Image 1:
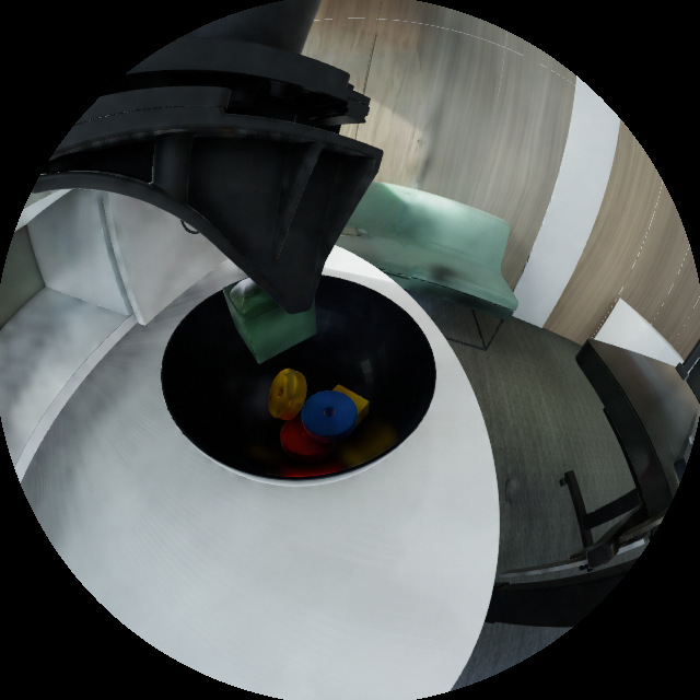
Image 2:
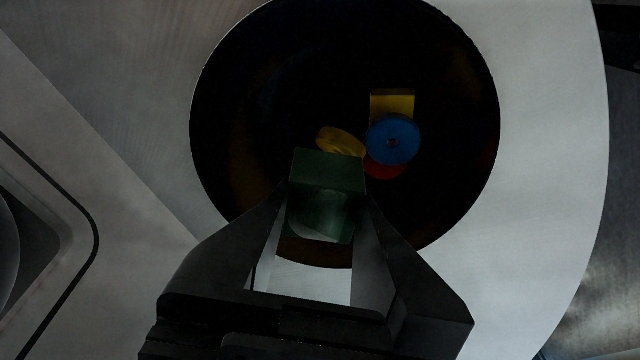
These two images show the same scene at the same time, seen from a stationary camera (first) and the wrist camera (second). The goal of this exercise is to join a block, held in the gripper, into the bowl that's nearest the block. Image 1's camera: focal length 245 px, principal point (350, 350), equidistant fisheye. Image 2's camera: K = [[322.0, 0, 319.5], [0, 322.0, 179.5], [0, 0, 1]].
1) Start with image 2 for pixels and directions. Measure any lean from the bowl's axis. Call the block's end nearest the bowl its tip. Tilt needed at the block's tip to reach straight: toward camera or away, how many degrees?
Away, 8°
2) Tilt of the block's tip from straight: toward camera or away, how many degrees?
Toward, 8°
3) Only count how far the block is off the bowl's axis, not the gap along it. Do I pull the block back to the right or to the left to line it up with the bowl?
right
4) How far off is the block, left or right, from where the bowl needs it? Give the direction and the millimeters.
9.8 mm left
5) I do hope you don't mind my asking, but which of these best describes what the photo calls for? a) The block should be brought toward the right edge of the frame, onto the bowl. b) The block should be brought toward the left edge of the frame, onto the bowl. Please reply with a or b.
a
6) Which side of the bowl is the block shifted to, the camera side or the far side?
The far side, 10.4 mm.
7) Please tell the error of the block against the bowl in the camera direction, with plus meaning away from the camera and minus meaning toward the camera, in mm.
+10.4 mm
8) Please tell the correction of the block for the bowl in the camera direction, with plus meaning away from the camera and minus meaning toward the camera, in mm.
-10.4 mm
